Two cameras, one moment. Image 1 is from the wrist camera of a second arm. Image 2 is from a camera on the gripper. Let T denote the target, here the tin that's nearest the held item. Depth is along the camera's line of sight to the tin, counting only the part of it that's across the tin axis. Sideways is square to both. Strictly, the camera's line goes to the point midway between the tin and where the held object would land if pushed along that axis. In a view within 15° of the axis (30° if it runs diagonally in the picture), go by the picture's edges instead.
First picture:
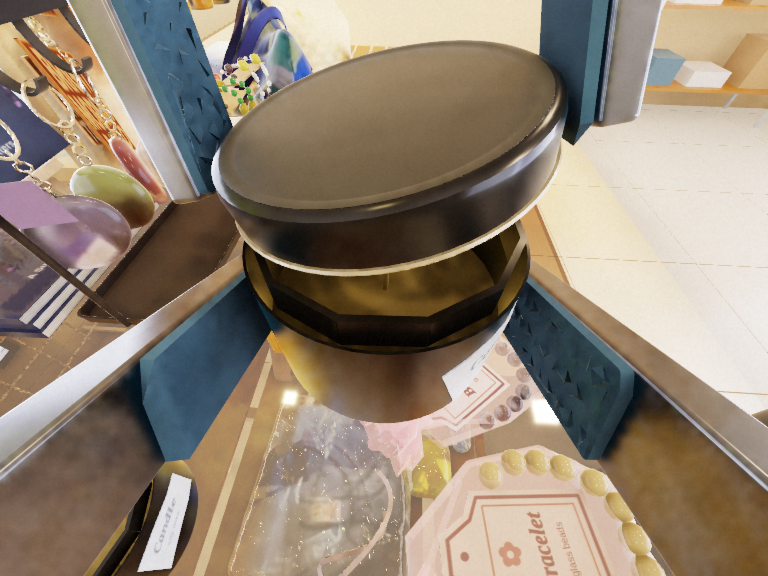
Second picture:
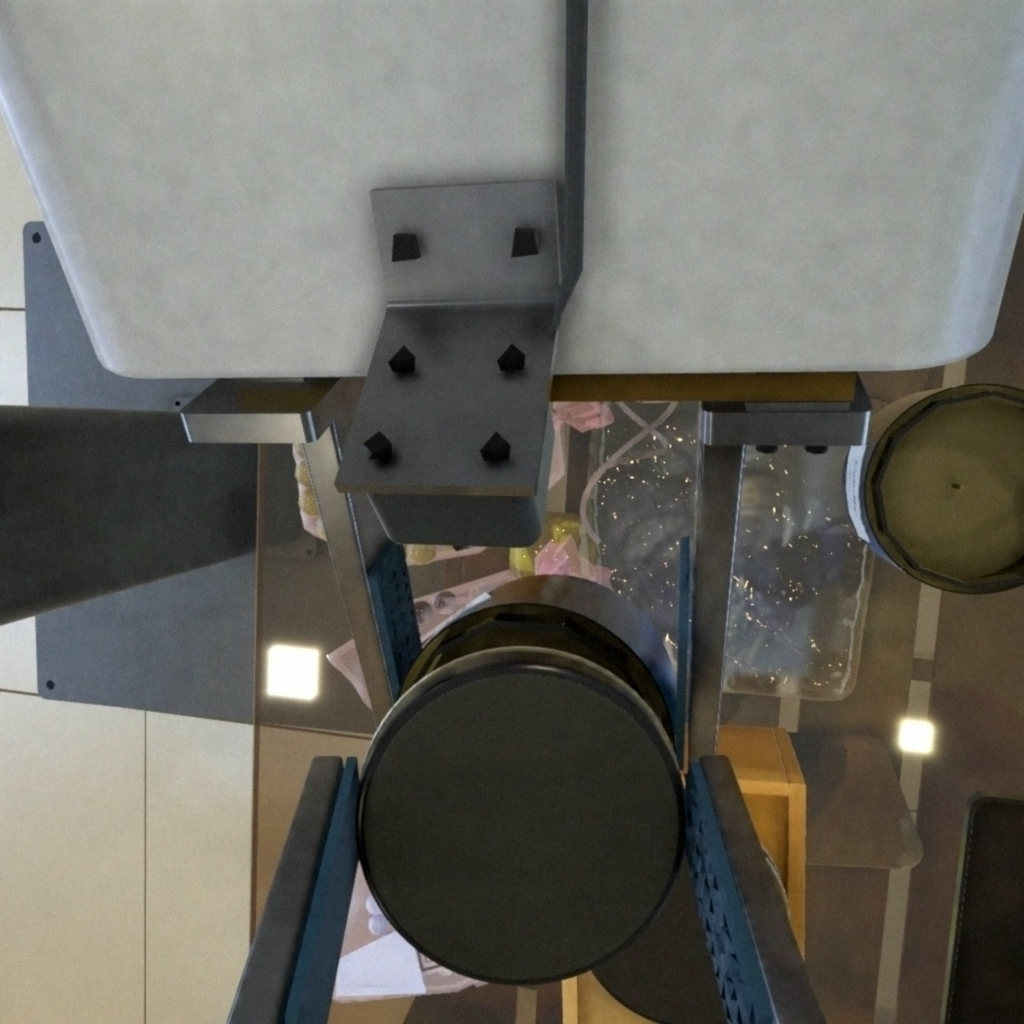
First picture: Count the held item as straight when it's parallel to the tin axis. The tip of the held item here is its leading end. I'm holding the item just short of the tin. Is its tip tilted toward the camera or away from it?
Away from the camera.
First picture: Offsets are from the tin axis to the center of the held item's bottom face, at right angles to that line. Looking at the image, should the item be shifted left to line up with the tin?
No
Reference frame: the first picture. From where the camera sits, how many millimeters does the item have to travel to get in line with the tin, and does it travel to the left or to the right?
0.6 mm, to the right
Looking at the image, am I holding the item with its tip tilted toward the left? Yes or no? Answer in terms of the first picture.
No
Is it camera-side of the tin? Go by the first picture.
No.
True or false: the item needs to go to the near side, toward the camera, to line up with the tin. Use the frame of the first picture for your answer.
True
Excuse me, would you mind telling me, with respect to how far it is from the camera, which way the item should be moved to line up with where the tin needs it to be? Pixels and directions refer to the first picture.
Nearer the camera
